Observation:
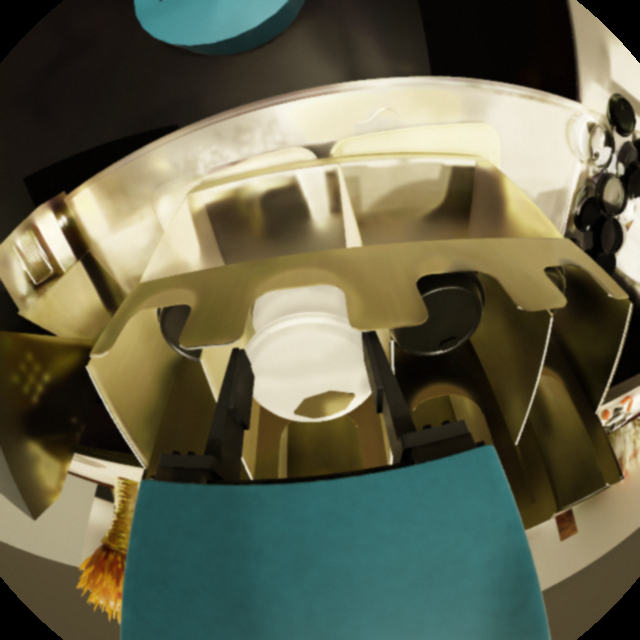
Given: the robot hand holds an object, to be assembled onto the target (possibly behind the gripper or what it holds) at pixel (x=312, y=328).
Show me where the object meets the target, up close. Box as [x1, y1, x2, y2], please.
[200, 260, 390, 450]
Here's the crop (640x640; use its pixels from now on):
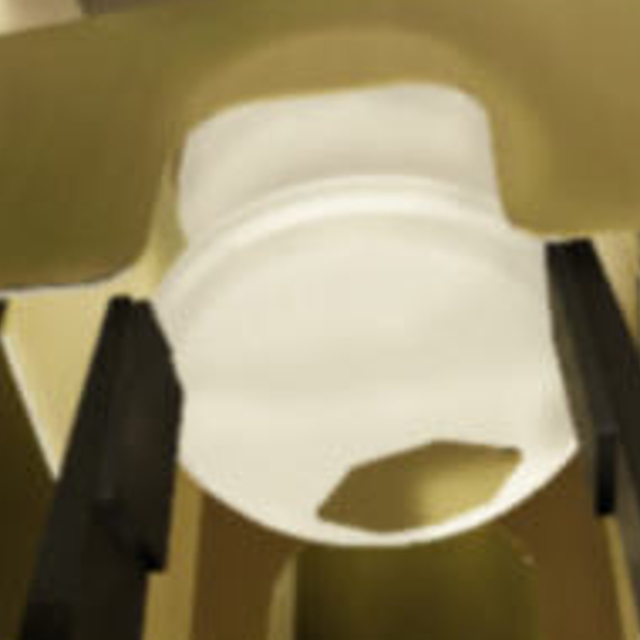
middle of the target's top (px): [377, 230]
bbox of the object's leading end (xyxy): [143, 174, 603, 524]
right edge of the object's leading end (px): [602, 370]
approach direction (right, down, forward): [-0.02, -0.67, 0.74]
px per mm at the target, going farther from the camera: 3.2
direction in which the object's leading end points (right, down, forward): [-0.05, -0.52, 0.85]
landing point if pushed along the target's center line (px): [376, 229]
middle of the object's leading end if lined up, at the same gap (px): [376, 377]

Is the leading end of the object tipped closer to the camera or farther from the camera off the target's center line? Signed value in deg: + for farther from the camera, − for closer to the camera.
11

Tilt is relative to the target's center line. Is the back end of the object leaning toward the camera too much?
Yes
